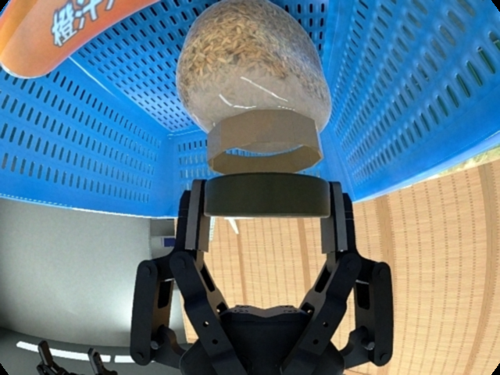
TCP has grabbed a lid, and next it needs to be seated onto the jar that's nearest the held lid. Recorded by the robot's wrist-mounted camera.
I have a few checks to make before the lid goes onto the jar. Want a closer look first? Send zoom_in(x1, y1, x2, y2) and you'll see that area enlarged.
zoom_in(140, 70, 360, 290)
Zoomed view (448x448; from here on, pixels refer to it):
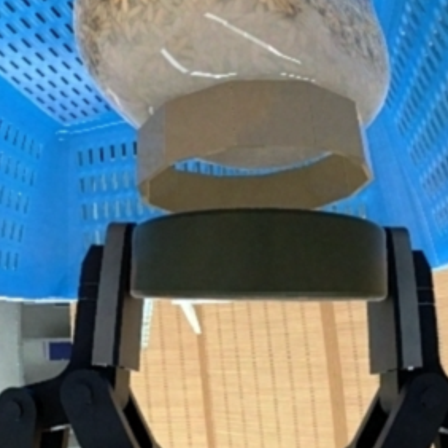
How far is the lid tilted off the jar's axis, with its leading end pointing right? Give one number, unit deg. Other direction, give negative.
5
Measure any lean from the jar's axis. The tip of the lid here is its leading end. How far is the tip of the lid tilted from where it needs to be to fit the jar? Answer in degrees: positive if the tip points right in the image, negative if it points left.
+5°
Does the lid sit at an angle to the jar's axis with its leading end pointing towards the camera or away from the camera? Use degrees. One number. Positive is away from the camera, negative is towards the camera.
-2
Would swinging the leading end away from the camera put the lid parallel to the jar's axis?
yes
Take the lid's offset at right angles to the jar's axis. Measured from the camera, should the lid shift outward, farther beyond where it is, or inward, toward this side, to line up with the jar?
Inward
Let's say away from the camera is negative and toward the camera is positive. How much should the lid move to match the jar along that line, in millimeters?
+8.4 mm
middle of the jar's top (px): (256, 191)
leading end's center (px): (259, 233)
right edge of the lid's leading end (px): (380, 234)
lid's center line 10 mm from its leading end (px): (259, 271)
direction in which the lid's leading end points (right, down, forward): [0.02, -0.99, 0.15]
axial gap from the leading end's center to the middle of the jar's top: 9.1 mm
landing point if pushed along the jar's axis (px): (256, 200)
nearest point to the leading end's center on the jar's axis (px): (259, 226)
